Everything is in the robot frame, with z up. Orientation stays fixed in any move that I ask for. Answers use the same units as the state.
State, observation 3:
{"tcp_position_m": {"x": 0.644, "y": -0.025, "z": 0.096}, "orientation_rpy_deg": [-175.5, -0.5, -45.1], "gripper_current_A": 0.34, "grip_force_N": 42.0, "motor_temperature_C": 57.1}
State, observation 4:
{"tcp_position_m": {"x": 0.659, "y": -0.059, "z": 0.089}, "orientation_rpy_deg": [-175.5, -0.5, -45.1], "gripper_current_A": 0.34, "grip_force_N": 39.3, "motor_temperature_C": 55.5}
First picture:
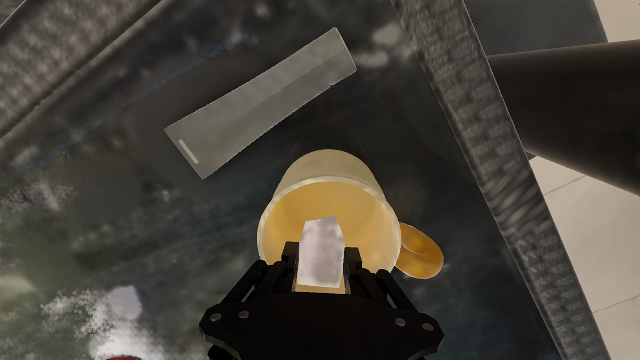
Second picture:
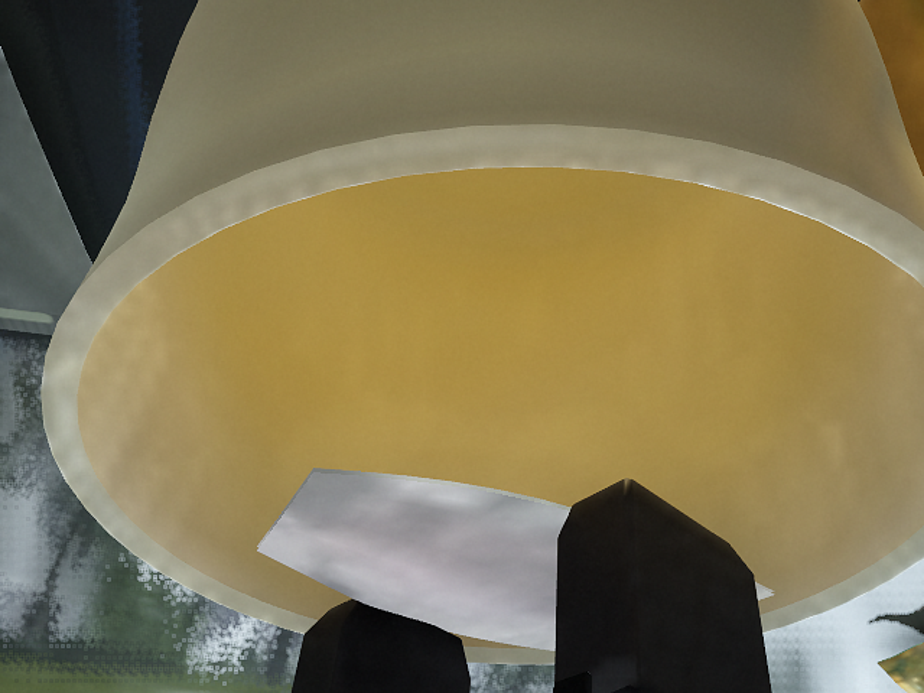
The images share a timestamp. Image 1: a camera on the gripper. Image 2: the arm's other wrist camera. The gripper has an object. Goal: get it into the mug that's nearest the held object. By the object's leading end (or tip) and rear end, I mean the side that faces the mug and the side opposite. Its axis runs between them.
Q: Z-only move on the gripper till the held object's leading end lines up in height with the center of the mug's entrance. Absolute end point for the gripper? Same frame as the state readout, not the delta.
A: {"x": 0.659, "y": -0.059, "z": 0.085}
